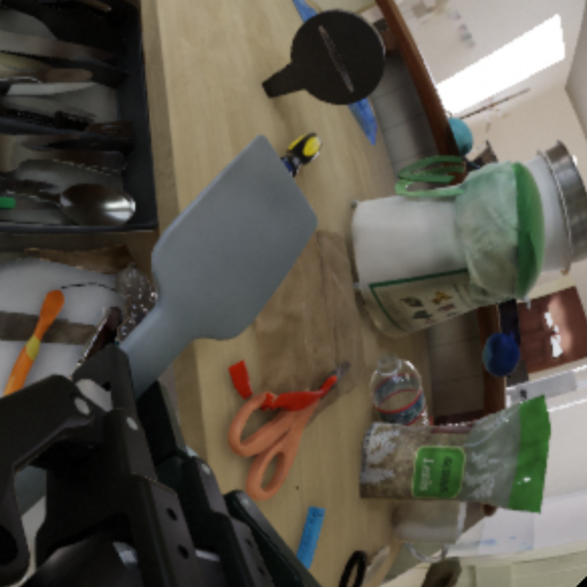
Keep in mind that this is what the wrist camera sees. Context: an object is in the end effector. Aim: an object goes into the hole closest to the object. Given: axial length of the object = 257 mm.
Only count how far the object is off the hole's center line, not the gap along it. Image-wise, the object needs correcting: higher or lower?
Higher
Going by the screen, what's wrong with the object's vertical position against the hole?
It's low
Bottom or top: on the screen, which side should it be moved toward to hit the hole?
top
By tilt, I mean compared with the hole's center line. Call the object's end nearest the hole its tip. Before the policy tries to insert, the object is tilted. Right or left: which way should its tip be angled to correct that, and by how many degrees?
Left, 14 degrees
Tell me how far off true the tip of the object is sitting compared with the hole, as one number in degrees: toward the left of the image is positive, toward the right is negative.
-14°
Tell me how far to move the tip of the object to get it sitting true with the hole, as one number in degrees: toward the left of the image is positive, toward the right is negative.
14°
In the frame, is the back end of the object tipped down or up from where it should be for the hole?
down
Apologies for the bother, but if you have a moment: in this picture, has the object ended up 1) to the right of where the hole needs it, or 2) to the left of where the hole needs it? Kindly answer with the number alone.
1
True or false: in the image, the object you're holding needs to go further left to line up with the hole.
True
